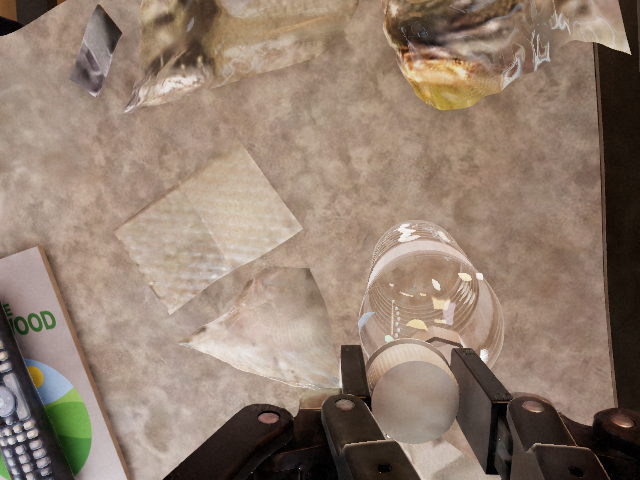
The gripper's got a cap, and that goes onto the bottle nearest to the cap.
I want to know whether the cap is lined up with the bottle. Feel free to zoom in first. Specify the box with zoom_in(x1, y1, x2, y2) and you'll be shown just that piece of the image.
zoom_in(270, 240, 510, 480)
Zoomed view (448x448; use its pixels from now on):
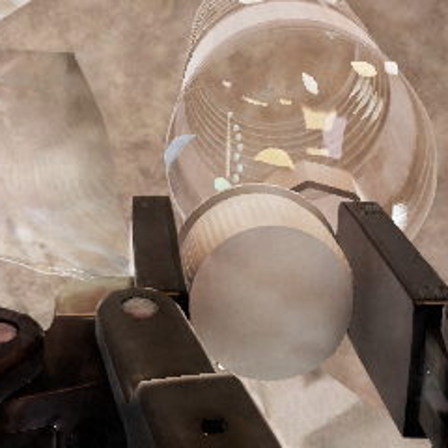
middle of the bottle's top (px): (315, 240)
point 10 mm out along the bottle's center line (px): (320, 263)
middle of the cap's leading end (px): (254, 264)
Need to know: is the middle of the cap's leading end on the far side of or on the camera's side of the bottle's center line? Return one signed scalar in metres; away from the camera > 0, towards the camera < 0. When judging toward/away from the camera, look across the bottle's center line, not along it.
-0.0025
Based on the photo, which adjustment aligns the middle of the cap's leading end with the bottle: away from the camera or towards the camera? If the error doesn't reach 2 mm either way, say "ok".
away
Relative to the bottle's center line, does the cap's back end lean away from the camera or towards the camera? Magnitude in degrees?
towards, 1 degree
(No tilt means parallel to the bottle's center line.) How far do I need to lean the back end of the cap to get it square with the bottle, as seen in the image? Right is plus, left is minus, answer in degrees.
-9°
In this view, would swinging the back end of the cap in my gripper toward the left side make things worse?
No
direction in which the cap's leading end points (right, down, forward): [0.00, -0.12, 0.99]
